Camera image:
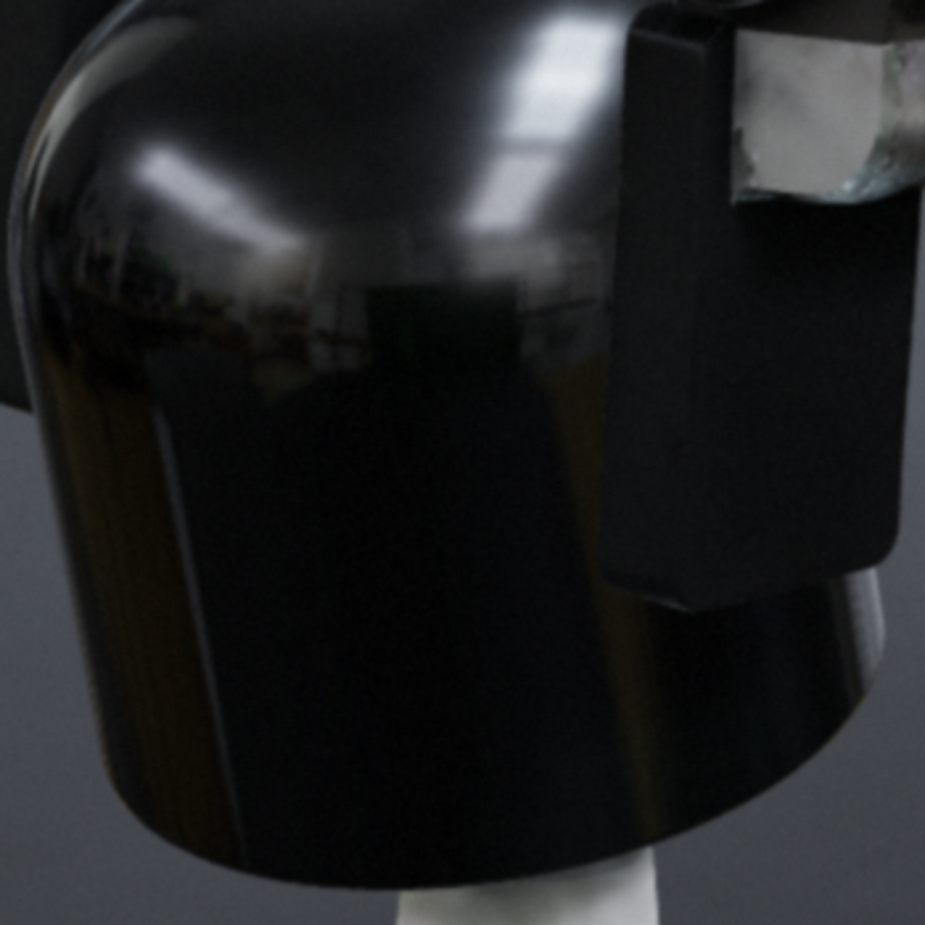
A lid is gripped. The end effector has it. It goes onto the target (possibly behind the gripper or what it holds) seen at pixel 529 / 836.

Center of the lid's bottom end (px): [490, 683]
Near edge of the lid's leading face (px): [499, 885]
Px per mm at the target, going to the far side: 4.9
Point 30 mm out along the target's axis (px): [538, 401]
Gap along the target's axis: 9.5 mm
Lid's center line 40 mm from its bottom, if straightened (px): [501, 98]
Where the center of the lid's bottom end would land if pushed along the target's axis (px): [488, 819]
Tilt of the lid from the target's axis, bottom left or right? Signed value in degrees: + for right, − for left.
10
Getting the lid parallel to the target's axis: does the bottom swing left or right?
Left
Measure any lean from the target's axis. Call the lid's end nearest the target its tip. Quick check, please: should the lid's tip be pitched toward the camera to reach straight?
Yes
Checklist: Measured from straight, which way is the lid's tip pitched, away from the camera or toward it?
The tip is pitched 11° away from the camera.
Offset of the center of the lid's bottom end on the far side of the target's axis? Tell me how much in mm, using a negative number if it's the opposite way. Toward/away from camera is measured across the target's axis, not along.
3.2
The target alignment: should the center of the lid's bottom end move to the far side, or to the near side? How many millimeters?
Near side, 3.2 mm
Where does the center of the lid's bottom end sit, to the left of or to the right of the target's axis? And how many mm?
Left, 2.8 mm
